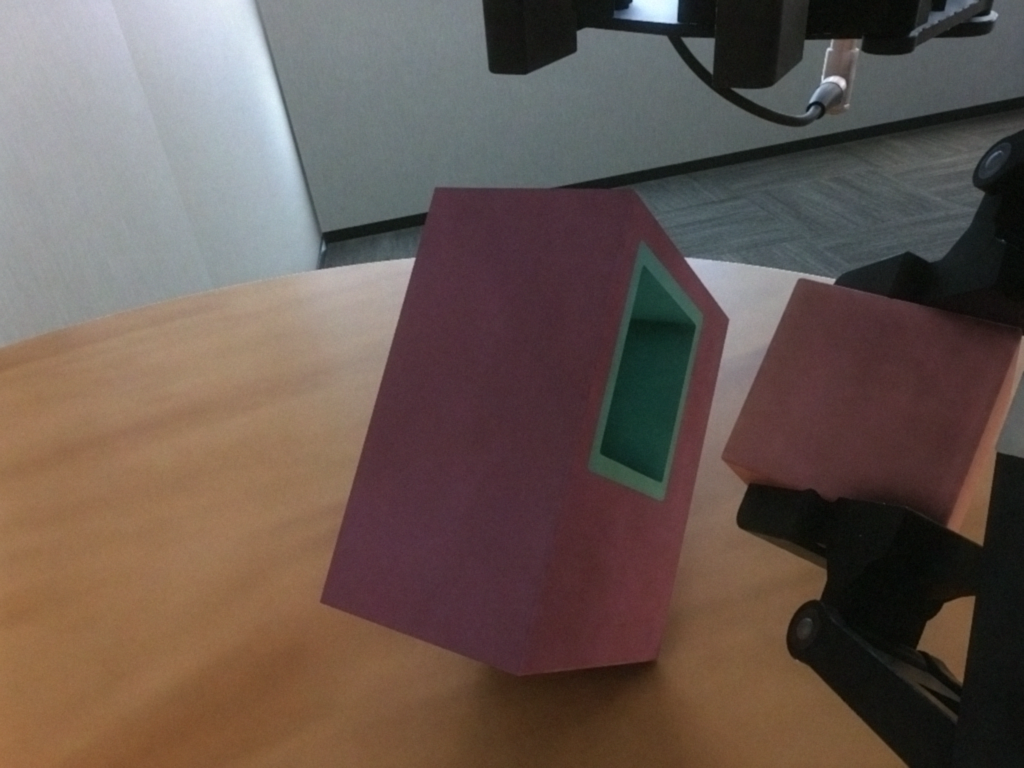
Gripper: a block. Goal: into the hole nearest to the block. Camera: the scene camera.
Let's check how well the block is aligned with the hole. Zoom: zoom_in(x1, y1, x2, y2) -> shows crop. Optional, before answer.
zoom_in(370, 120, 960, 710)
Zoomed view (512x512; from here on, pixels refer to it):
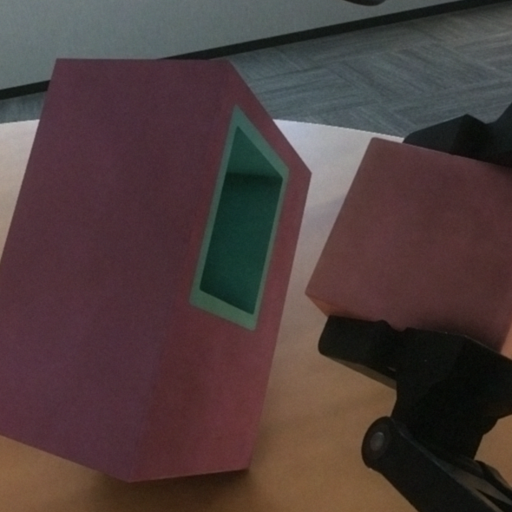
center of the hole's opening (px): (245, 227)
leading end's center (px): (353, 240)
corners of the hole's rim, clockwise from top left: (236, 124), (283, 178), (253, 315), (198, 289)
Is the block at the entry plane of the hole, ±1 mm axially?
no
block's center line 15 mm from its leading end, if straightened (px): (439, 252)
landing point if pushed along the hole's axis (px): (242, 225)
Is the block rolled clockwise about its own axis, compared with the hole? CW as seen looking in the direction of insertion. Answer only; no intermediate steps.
yes
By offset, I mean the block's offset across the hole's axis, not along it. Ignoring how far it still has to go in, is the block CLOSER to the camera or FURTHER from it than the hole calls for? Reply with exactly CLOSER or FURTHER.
CLOSER
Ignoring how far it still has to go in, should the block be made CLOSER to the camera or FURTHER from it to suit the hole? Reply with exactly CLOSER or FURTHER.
FURTHER
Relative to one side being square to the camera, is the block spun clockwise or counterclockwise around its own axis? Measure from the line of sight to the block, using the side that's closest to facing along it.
clockwise
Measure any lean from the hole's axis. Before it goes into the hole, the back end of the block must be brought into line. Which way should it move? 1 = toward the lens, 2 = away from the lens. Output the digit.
2
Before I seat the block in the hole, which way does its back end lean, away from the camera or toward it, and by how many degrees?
Toward the camera, by 3 degrees.
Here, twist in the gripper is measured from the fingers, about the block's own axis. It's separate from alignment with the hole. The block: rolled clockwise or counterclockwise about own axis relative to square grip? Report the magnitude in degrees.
0 deg
